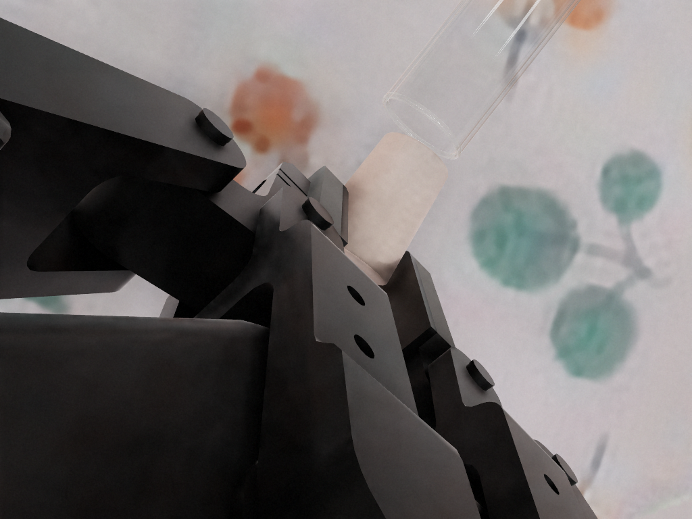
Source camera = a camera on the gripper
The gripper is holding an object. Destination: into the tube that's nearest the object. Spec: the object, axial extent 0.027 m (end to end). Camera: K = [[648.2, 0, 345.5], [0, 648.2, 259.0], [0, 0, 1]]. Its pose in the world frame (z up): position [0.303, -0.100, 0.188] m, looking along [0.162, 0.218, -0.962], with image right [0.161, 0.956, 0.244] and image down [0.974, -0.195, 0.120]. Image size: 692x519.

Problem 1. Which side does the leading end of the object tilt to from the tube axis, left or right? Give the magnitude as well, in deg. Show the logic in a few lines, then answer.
Leading end at (417, 155)
20 mm back along its center line: (364, 232)
If it were straight, that would be at (358, 229)
The difference has a component of 6.1 px right
At about 4.83 px/mm, that's 6.1 / 4.83 = 1.3 mm
Its tail end leans asin(1.3 / 20) = 4° that way, so its leading end points left
Answer: 4° left

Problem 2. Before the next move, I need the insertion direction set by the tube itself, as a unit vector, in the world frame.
[-0.66, 0.76, 0.00]

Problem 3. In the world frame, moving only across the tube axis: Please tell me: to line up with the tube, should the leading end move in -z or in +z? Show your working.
Move right ≈ -2.9 mm, along [0.73, 0.64, 0.24]
Move away from the camera ≈ -4.2 mm, along [0.18, 0.16, -0.97]
z: -2.9 × 0.24 + -4.2 × -0.97 = 3.4 mm
Answer: +z

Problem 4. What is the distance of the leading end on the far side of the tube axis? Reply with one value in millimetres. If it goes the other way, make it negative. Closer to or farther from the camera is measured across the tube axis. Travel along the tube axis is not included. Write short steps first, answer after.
Leading end at (417, 155), tube at (419, 128)
Gap along the axis ≈ 3.6 mm
Pushed straight in, it lands at (427, 142)
Its miss has a component of 5.8 px away from the camera
Scale that way ≈ 1.37 px/mm
Offset = 5.8 / 1.37 = 4.2 mm
Answer: 4.2

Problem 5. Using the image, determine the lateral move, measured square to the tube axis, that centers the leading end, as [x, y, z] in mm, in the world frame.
[-2.9, -2.5, 3.4]

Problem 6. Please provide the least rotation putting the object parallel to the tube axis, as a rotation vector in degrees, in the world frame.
[5, 4, -2]

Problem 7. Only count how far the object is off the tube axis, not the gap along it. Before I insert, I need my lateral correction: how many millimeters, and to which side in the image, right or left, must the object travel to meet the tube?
2.9 mm, left

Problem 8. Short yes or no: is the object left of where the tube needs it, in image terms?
No

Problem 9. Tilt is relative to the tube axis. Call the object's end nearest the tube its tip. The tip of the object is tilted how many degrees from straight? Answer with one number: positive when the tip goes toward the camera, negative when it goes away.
-6°

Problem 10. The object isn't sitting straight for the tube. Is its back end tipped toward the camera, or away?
Toward

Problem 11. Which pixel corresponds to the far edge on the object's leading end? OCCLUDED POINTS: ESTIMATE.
(408, 165)

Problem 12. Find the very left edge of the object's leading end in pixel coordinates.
(385, 133)

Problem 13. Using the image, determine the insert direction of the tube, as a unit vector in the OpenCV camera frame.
[0.62, -0.78, 0.06]

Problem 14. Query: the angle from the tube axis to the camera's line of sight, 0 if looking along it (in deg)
74

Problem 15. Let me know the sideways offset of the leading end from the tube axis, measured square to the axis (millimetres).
5.1
